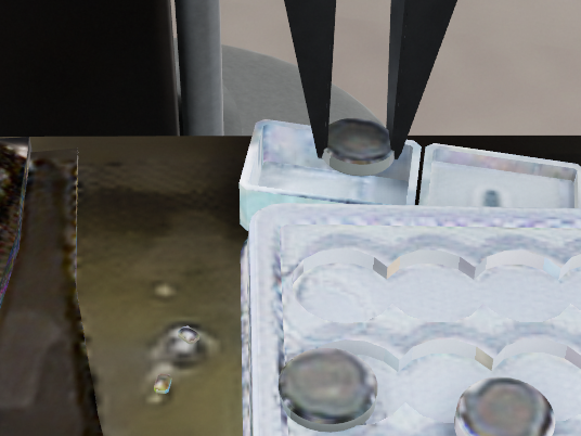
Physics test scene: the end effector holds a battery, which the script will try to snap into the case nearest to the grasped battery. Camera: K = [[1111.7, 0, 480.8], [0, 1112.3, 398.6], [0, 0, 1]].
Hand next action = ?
Shift the battery 4 mm left and 5 mm to the far side. Then push it straight in.
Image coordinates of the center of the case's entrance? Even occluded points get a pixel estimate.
(333, 164)
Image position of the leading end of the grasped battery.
(357, 156)
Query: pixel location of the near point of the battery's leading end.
(355, 179)
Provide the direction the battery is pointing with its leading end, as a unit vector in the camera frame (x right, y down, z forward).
[-0.14, 0.65, 0.74]
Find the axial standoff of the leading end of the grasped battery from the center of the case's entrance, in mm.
6
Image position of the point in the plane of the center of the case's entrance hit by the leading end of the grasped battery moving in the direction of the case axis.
(354, 185)
